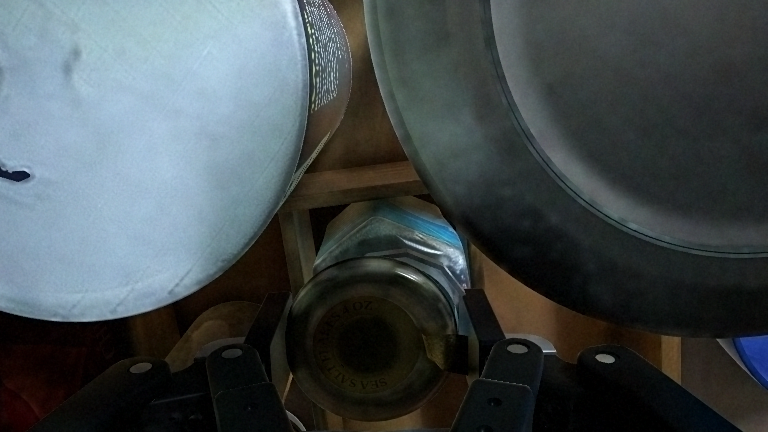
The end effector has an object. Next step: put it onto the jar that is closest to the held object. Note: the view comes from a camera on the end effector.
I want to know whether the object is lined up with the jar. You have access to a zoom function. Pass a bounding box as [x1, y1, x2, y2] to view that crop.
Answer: [200, 82, 550, 432]
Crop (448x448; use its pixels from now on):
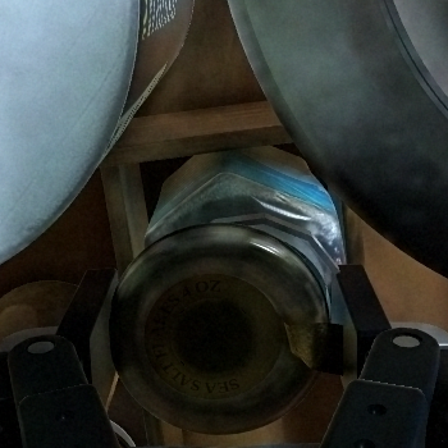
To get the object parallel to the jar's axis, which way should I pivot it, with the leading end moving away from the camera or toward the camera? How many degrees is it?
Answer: 0 degrees
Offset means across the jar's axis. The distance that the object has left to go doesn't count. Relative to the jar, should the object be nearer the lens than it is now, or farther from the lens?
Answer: Nearer
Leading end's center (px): (219, 326)
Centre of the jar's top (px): (251, 308)
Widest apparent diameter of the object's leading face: 219 px
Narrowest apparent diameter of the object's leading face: 200 px
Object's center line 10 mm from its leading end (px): (218, 347)
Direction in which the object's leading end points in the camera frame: [-0.01, -0.25, 0.97]
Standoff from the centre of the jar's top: 3.0 mm
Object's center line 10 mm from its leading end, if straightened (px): (218, 346)
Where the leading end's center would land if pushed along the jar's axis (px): (219, 320)
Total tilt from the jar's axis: 1 degree
